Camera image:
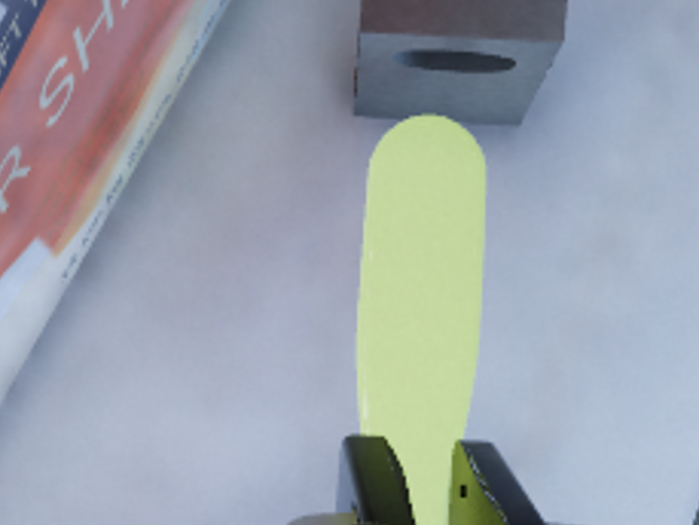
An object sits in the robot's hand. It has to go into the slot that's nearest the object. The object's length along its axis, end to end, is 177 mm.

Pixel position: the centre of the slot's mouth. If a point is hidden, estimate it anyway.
(453, 61)
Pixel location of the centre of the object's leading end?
(431, 116)
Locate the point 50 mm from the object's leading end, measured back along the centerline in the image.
(410, 379)
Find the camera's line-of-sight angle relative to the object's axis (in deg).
67°
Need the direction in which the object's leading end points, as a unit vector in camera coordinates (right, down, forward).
[0.10, -0.99, 0.10]
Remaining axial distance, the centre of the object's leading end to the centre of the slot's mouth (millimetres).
11.7 mm
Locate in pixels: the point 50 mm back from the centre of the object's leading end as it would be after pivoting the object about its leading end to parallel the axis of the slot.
(409, 379)
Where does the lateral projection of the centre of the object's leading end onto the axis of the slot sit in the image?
(448, 120)
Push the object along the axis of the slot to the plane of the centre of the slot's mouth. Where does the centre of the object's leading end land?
(436, 56)
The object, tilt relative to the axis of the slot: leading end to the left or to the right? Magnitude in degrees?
0°
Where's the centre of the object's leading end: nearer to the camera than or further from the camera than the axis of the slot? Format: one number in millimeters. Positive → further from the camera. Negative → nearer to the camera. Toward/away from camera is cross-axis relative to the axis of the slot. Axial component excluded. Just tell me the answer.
-1.7
